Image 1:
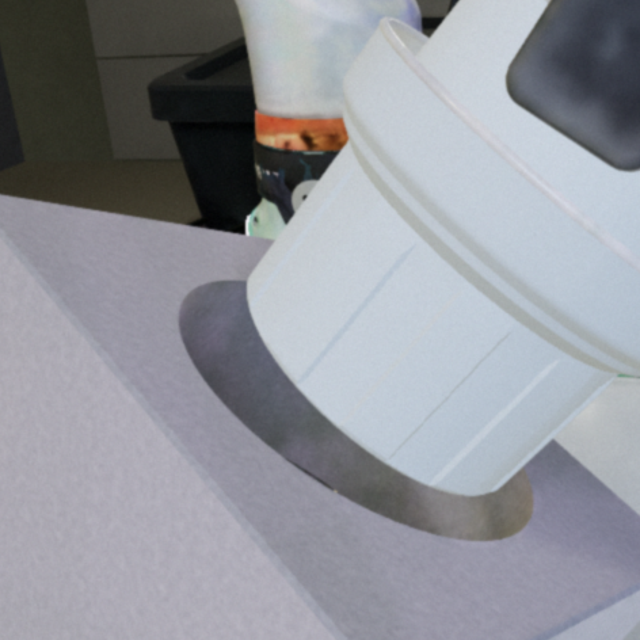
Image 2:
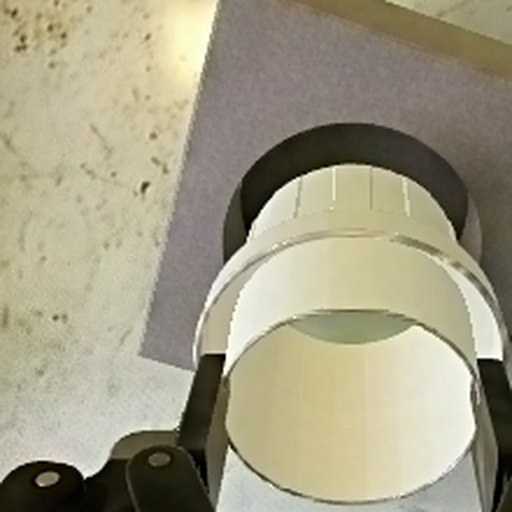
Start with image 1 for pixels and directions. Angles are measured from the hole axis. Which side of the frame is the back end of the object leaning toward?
Right
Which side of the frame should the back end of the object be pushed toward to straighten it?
Left
